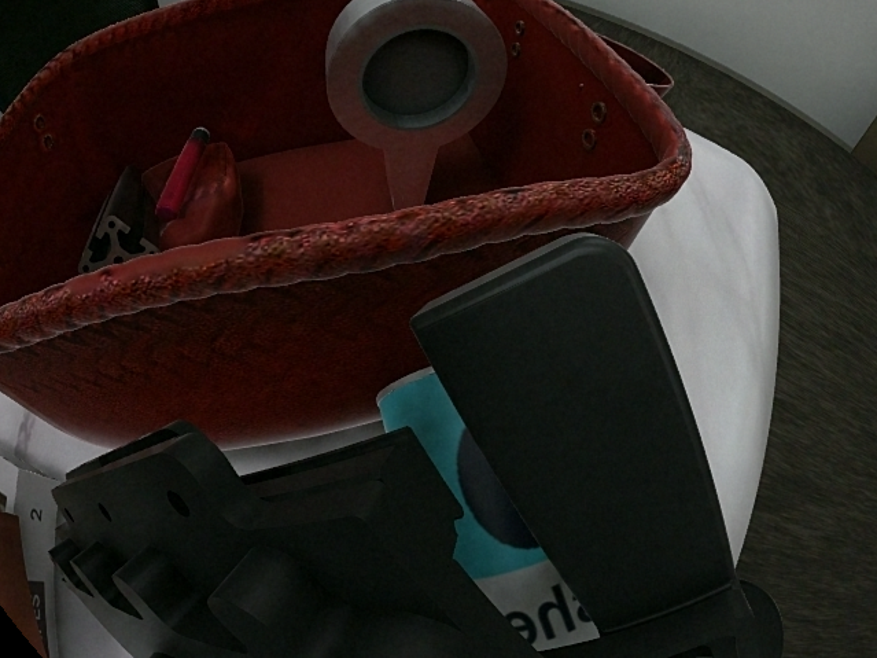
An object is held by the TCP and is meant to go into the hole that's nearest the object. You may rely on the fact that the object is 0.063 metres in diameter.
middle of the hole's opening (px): [420, 81]
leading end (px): [460, 379]
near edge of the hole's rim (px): [406, 31]
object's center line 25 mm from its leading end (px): [481, 444]
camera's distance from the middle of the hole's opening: 23.6 cm
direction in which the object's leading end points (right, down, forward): [-0.30, -0.84, 0.45]
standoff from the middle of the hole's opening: 158.2 mm
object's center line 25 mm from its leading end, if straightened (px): [481, 443]
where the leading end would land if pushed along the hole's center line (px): [387, 121]
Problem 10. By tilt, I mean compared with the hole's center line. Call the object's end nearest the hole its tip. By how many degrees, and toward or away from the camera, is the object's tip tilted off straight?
5.1 degrees, toward the camera.
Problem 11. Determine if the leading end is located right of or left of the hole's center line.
left
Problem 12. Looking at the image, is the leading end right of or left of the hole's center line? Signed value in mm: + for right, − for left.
-25.2
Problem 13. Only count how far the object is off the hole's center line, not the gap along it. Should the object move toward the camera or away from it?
toward
